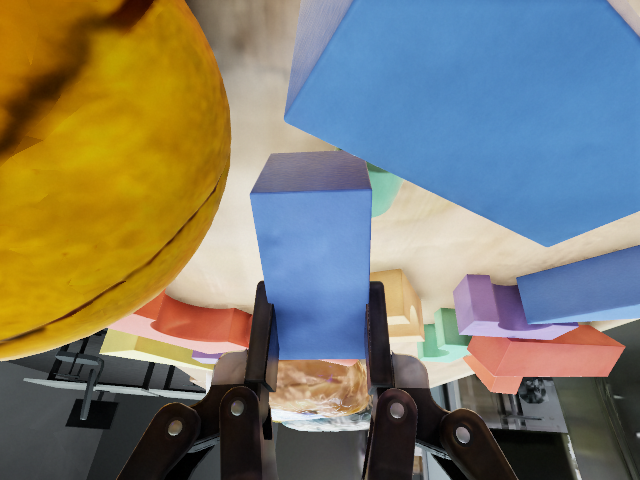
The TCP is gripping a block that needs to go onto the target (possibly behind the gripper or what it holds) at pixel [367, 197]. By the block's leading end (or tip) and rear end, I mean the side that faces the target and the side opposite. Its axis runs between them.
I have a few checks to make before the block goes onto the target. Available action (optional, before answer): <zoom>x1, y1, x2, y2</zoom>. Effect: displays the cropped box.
<zoom>160, 110, 460, 410</zoom>
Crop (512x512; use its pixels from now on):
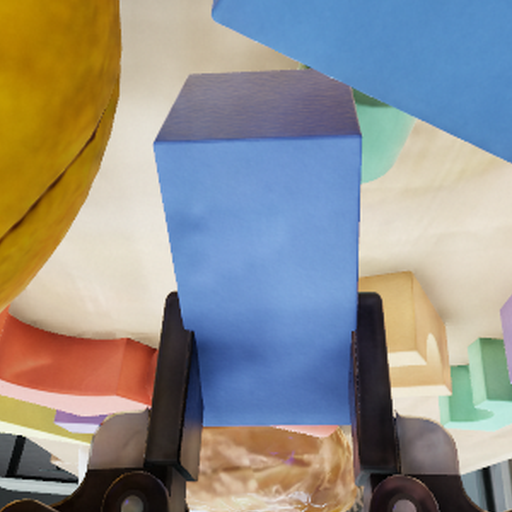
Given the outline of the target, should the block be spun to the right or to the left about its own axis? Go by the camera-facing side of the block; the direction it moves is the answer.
right
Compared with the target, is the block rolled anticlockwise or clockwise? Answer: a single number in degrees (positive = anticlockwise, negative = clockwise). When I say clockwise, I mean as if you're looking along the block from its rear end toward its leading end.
+10
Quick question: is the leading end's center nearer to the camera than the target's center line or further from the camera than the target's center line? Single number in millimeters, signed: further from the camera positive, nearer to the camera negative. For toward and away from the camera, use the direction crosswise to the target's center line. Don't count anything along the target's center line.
-2.2
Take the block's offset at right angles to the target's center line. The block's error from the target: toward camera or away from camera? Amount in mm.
Toward camera, 2.2 mm.
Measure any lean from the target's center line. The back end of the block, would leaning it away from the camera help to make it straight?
Yes
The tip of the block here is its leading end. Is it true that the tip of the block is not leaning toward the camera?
Yes
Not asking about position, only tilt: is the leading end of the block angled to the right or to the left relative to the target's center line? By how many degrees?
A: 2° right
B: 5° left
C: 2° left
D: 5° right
C
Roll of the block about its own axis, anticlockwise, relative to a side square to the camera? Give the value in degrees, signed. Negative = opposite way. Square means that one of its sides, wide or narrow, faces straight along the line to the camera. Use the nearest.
+6
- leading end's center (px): [275, 210]
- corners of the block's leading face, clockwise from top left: [187, 72], [347, 66], [344, 318], [220, 320]
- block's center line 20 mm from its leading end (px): [272, 255]
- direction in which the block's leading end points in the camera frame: [0.04, -0.53, 0.85]
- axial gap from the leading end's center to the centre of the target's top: 21.9 mm
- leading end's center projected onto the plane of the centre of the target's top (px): [279, 144]
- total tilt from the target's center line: 28°
